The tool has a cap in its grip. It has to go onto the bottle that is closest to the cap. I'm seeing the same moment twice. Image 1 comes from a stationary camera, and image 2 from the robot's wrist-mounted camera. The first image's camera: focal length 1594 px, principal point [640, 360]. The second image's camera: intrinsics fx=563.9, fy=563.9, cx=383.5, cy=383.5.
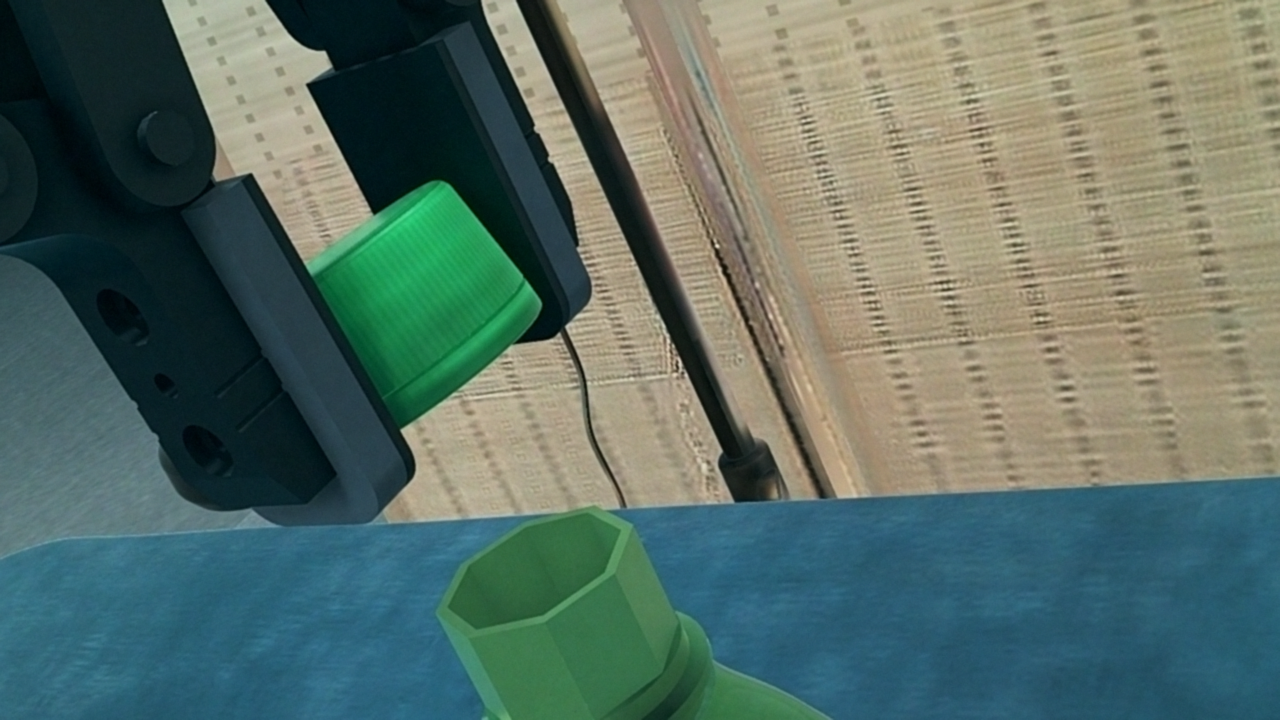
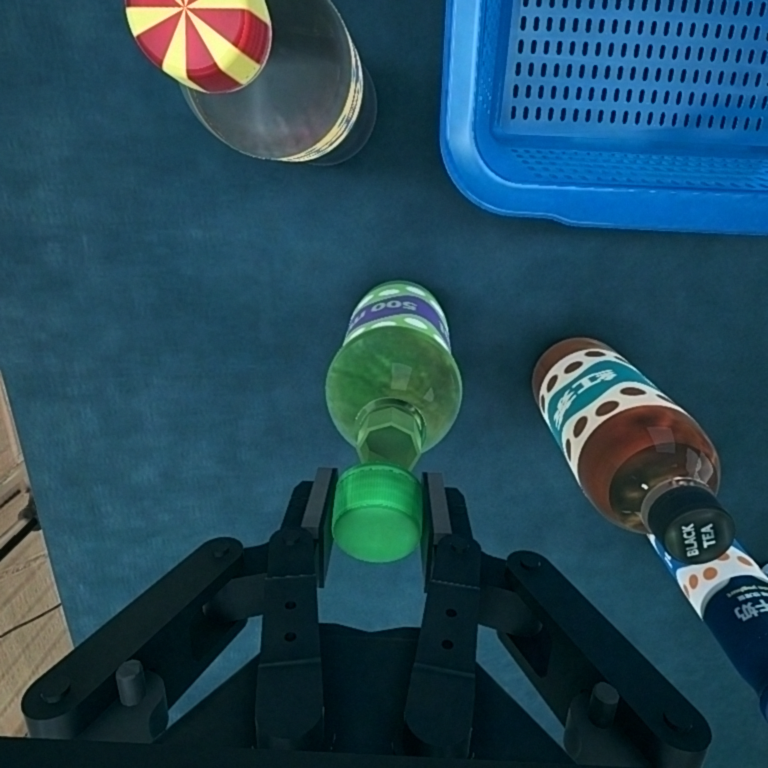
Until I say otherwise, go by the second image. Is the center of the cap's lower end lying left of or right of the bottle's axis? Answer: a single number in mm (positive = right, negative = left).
-2.0
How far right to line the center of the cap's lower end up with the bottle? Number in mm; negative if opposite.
2.0
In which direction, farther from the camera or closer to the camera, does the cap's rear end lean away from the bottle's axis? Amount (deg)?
14° farther
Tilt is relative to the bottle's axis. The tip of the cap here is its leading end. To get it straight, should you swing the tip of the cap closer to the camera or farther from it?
farther
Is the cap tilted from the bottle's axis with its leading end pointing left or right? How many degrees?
1° left
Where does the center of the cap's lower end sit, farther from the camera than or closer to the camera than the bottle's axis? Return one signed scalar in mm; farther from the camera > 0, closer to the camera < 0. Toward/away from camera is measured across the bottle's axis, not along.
3.7
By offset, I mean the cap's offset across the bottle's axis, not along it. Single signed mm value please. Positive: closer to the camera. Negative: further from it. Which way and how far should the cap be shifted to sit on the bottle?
3.7
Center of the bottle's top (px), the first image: [534, 568]
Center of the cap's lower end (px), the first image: [433, 381]
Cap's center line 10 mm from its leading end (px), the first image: [380, 310]
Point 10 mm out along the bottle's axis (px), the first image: [499, 499]
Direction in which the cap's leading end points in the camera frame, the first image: [0.56, 0.80, 0.22]
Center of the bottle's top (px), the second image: [388, 451]
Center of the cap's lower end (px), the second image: [379, 493]
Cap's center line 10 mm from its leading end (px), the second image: [377, 515]
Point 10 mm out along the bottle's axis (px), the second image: [387, 463]
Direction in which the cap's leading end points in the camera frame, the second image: [0.04, -0.57, 0.82]
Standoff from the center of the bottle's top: 25.0 mm
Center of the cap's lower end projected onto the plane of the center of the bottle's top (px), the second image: [382, 459]
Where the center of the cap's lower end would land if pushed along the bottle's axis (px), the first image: [522, 557]
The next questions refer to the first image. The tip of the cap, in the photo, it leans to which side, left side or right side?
right
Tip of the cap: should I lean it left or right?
Left.
